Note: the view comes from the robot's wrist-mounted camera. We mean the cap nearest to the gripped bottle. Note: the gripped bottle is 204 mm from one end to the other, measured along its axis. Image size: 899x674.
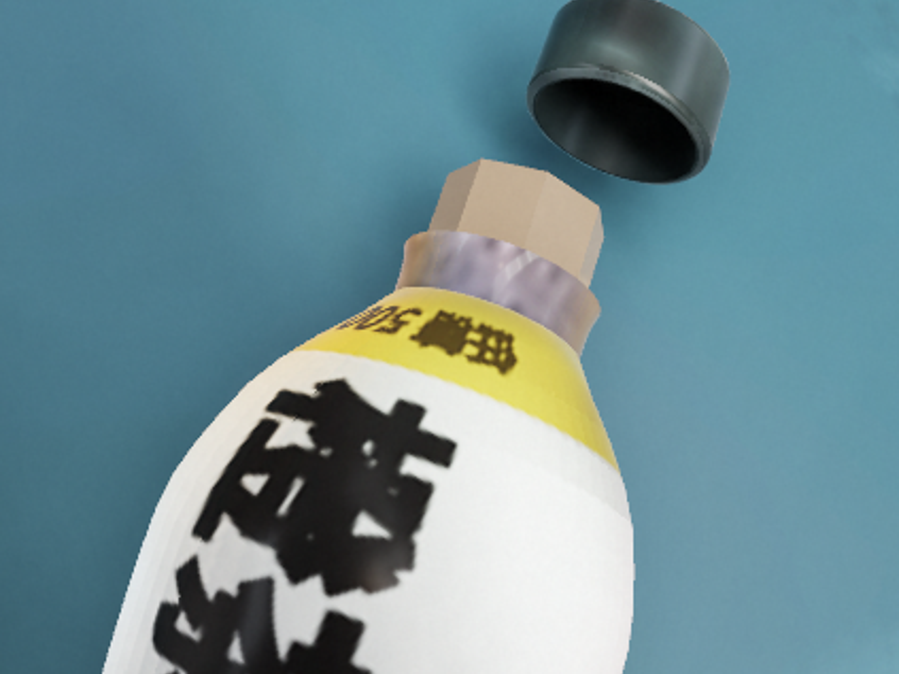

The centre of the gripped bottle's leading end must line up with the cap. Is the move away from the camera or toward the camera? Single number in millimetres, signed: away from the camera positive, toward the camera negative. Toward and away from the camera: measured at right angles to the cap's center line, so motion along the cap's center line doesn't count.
0
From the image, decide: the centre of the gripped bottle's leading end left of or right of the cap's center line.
left
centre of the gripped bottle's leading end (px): (527, 204)
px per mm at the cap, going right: 6.6
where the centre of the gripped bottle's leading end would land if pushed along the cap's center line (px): (562, 112)
